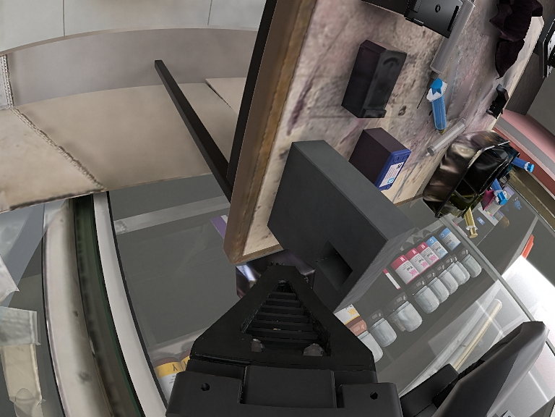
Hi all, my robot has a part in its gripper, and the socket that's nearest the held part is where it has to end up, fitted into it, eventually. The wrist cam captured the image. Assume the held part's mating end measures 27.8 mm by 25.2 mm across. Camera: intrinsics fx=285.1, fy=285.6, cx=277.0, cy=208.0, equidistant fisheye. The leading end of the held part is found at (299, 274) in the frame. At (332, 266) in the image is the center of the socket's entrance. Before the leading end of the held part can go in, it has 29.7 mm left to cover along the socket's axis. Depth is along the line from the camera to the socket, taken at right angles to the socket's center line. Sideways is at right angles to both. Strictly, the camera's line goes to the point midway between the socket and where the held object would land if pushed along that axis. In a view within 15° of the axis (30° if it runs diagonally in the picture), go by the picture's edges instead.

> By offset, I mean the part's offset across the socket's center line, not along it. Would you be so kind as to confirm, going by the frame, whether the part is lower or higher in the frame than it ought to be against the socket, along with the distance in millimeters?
Higher, 3 mm

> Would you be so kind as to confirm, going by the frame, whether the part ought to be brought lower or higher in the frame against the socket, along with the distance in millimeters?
Lower, 3 mm

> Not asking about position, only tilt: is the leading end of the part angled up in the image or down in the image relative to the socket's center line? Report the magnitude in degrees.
Up, 1°

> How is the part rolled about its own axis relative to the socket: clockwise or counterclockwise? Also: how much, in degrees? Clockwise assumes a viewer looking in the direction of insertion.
Counterclockwise, 21°

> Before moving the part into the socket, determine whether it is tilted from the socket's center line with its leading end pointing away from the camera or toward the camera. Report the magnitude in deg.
Away, 1°

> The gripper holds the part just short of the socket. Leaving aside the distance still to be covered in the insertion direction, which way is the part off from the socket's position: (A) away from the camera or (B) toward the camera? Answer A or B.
B

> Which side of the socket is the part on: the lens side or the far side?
the lens side
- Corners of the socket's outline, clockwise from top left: (327, 239), (352, 270), (337, 291), (315, 262)
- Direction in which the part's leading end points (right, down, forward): [0.82, -0.19, 0.54]
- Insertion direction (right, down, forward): [0.83, -0.19, 0.52]
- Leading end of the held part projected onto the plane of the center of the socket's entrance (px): (333, 260)
